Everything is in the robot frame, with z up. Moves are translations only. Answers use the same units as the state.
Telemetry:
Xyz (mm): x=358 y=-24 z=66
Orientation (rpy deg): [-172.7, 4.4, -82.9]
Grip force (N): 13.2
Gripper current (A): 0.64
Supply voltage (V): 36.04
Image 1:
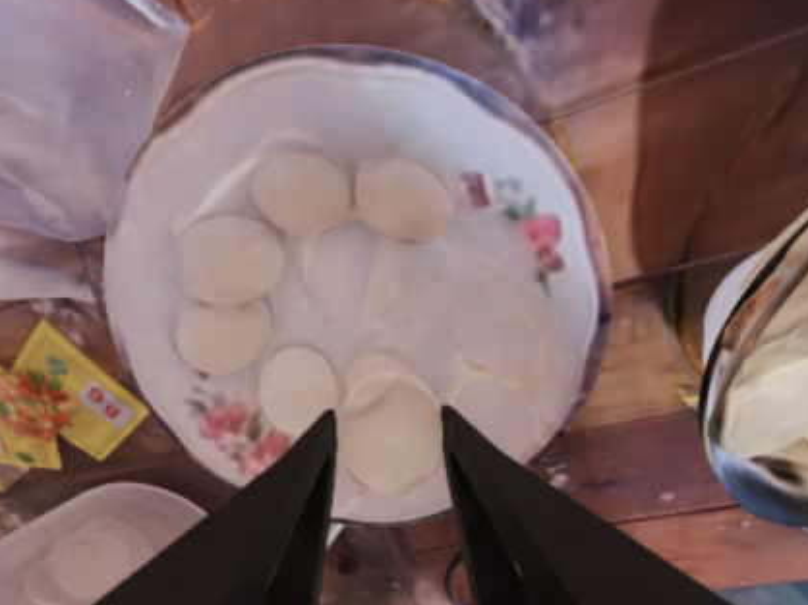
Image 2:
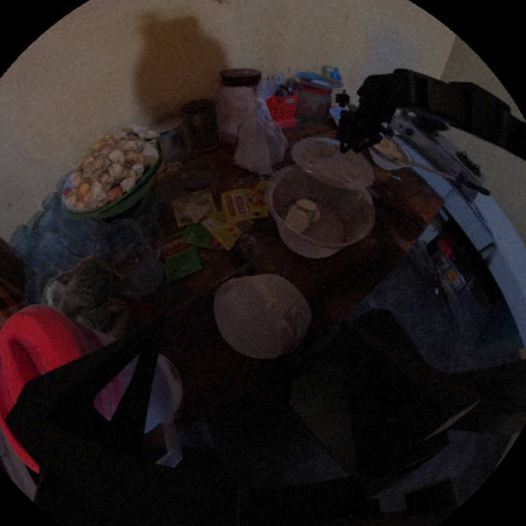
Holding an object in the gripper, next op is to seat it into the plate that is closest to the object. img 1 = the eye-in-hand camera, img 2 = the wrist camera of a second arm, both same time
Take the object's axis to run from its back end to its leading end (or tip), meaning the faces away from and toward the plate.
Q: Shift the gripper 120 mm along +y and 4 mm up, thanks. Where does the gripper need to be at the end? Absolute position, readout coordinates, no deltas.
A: x=358 y=96 z=70
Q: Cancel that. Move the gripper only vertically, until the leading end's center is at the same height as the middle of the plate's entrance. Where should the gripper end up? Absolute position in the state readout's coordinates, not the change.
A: x=358 y=-24 z=37
